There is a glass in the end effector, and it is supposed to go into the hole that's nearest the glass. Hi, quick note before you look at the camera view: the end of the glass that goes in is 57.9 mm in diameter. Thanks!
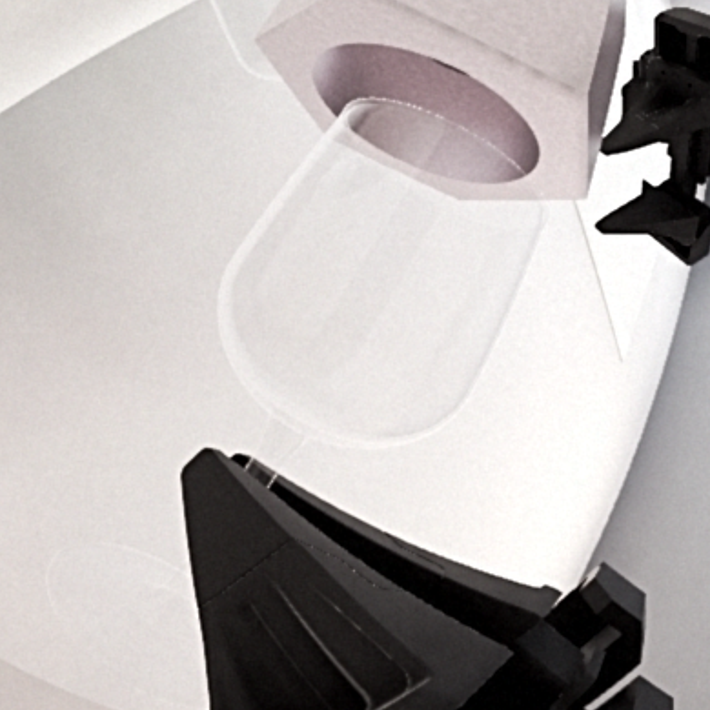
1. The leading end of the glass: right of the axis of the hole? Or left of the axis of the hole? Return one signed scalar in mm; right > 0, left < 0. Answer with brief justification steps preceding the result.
Leading end at [442, 171], hole at [421, 123]
Gap along the axis ≈ 9.2 mm
Pushed straight in, it lands at [456, 138]
Its miss has a component of 38.2 px right
Scale that way ≈ 4.14 px/mm
Offset = 38.2 / 4.14 = 9.2 mm
Answer: 9.2
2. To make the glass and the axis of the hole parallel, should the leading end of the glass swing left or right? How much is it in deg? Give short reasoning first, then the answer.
Leading end at [442, 171]
50 mm back along its center line: [331, 359]
If it were straight, that would be at [355, 371]
The difference has a component of 27.6 px left
At about 4.76 px/mm, that's 27.6 / 4.76 = 5.8 mm
Its rear end leans asin(5.8 / 50) = 7° that way, so its leading end points right
Answer: 7° left
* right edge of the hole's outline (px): [532, 171]
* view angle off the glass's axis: 70°
